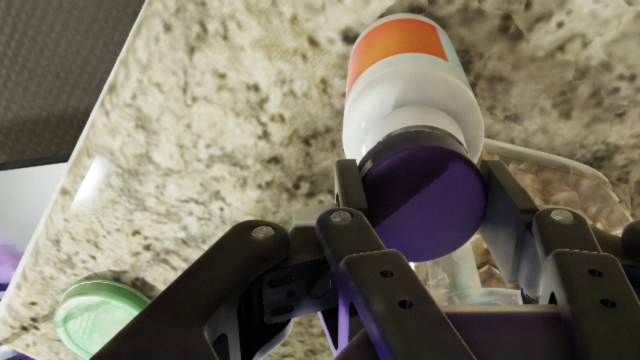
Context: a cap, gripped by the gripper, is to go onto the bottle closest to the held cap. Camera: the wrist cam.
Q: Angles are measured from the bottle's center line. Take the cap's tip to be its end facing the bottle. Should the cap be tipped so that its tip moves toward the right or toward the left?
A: Its tip should move toward the right.
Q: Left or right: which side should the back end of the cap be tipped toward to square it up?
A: Left
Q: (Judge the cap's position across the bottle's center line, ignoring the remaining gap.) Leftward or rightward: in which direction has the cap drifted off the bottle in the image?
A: Leftward
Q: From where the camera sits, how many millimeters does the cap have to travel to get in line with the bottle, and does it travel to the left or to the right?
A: 2.1 mm, to the right
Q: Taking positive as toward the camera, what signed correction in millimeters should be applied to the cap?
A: +2.8 mm
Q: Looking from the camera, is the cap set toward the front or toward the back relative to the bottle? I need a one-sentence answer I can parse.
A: It is set toward the back.
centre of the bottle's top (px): (417, 172)
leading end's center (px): (412, 186)
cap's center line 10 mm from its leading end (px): (419, 202)
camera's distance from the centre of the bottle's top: 17.7 cm
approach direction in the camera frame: [0.08, -0.52, 0.85]
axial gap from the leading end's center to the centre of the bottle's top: 0.0040 m
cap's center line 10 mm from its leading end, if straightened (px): (414, 204)
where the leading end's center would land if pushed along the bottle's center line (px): (411, 180)
